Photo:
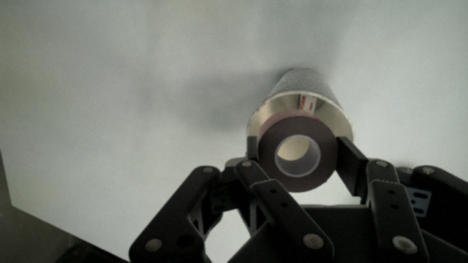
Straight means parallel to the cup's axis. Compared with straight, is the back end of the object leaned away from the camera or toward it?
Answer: Toward the camera

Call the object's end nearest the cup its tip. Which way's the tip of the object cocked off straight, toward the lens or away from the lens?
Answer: Away

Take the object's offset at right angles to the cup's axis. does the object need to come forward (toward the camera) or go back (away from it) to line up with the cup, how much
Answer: back, 10.2 mm

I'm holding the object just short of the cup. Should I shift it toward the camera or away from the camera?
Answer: I should shift it away from the camera.

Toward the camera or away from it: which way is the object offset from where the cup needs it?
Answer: Toward

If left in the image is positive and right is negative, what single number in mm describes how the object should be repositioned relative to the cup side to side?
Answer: -4.4 mm

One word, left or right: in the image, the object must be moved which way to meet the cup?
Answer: right

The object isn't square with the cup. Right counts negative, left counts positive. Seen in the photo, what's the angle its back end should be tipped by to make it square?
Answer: 11.3°
